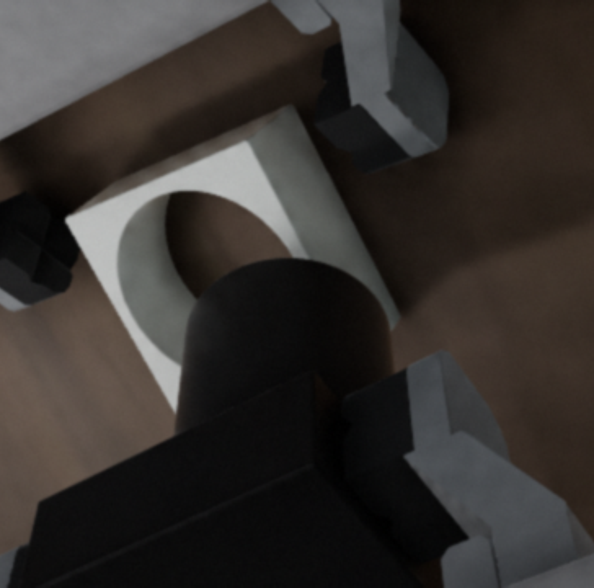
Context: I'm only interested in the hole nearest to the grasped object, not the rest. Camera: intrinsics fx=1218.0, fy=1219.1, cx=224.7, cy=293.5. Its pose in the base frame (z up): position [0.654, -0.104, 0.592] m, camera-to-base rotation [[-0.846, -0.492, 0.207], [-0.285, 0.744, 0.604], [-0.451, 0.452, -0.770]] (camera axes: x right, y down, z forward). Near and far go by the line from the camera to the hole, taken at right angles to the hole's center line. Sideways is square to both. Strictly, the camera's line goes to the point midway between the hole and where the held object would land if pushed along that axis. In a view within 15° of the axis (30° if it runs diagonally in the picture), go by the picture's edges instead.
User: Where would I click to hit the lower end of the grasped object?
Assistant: (287, 340)
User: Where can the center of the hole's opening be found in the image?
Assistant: (209, 290)
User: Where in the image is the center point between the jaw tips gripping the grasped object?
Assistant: (235, 481)
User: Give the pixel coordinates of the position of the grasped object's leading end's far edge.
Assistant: (233, 404)
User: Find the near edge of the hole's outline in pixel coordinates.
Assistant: (267, 224)
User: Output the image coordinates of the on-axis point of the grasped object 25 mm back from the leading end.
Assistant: (287, 438)
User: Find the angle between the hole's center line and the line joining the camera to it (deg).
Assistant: 40
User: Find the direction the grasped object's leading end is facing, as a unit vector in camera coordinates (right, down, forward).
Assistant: [0.04, -0.59, 0.80]
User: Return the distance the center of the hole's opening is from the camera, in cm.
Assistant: 23.3 cm
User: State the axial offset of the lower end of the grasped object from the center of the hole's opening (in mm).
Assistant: 12.6
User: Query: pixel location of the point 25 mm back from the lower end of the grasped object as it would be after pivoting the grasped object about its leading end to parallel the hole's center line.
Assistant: (223, 415)
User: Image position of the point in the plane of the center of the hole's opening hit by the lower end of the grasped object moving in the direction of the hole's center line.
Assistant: (315, 307)
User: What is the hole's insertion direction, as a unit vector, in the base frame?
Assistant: [0.00, 0.00, -1.00]
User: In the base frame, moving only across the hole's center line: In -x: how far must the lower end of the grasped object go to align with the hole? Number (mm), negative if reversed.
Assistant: -20.2
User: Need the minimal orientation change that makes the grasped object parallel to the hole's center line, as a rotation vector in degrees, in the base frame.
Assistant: [-2, 25, 0]
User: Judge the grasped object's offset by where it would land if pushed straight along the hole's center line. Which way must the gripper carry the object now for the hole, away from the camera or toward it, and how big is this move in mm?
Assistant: Away from the camera, 14.5 mm.
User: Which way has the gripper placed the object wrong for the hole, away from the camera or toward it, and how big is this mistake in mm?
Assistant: Toward the camera, 14.5 mm.
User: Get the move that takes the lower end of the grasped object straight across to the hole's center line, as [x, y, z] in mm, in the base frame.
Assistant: [20.2, 9.1, 0.0]
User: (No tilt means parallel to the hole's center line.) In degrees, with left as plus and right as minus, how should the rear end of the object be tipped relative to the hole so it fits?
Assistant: +23°
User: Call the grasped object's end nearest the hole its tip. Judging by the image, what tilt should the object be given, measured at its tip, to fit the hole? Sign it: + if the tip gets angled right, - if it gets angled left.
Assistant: 23°
